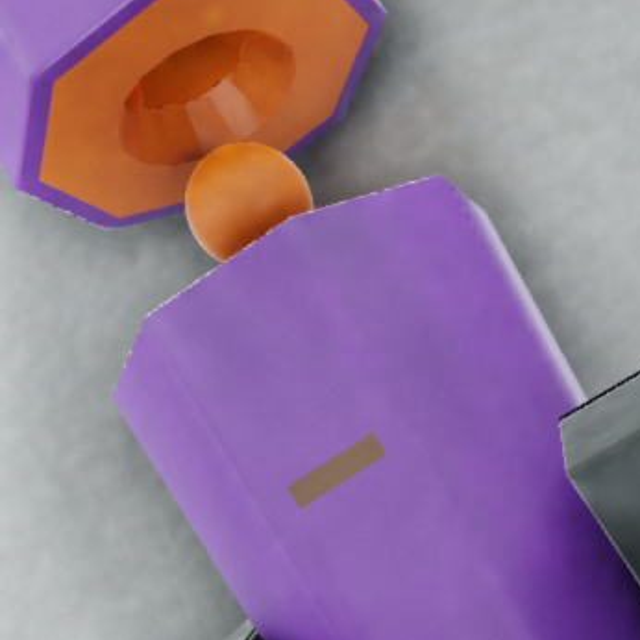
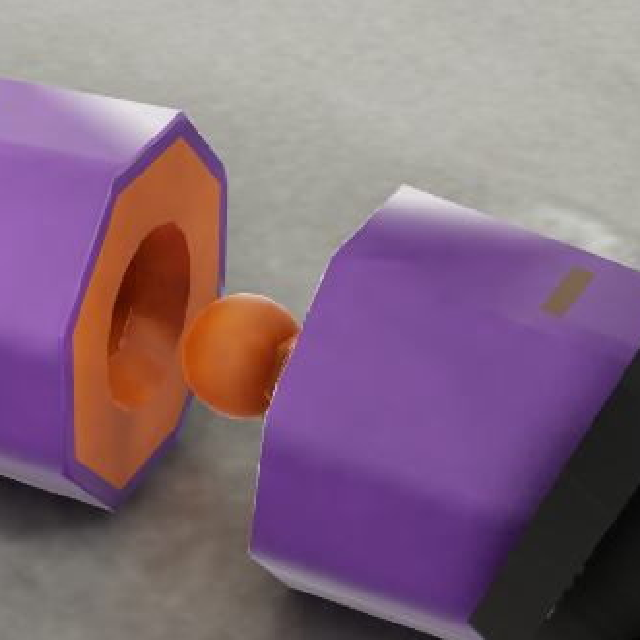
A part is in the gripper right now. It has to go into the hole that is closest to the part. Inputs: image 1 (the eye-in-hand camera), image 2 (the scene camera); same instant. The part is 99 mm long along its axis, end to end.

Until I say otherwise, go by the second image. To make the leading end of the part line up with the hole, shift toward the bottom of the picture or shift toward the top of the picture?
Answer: up

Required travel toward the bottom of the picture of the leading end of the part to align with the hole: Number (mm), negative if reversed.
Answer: -0.9

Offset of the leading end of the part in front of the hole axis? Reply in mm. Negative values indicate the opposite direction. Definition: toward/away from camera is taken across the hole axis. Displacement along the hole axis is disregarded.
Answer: +1.5

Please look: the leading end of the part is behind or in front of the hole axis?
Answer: in front

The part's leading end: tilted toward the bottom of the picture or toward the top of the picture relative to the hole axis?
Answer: up

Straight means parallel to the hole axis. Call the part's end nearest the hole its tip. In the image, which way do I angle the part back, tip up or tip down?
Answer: Tip down
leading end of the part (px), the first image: (219, 154)
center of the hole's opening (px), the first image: (207, 99)
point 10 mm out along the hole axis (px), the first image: (264, 190)
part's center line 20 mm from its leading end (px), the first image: (331, 347)
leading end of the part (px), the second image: (189, 337)
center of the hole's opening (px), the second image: (149, 316)
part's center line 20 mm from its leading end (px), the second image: (394, 409)
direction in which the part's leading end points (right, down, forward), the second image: [-0.88, -0.36, 0.30]
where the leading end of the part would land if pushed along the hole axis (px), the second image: (140, 324)
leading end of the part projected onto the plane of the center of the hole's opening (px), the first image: (192, 110)
